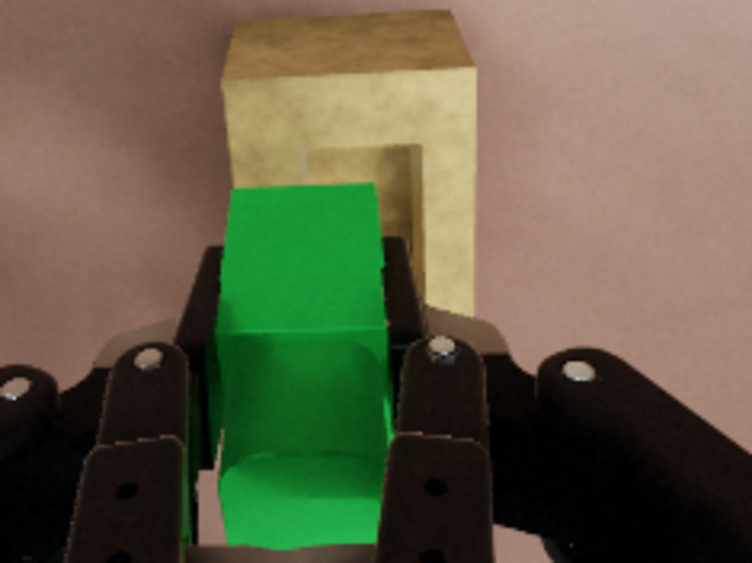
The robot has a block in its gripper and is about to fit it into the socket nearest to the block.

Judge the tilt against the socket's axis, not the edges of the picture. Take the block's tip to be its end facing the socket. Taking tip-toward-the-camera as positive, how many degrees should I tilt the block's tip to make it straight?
-5 degrees
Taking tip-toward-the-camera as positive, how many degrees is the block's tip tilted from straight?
5 degrees
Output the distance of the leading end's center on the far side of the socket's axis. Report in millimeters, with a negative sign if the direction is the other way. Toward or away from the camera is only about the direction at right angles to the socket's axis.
-12
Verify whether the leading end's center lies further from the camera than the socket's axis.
No
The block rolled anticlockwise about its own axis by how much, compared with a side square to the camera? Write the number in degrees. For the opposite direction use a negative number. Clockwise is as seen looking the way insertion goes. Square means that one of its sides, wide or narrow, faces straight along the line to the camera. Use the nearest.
3
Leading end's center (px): [311, 289]
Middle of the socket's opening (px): [365, 246]
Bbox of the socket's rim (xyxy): [299, 143, 426, 339]
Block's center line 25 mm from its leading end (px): [311, 390]
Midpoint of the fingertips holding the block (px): [307, 284]
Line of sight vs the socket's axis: 40°
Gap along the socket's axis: 29 mm
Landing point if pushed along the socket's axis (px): [311, 210]
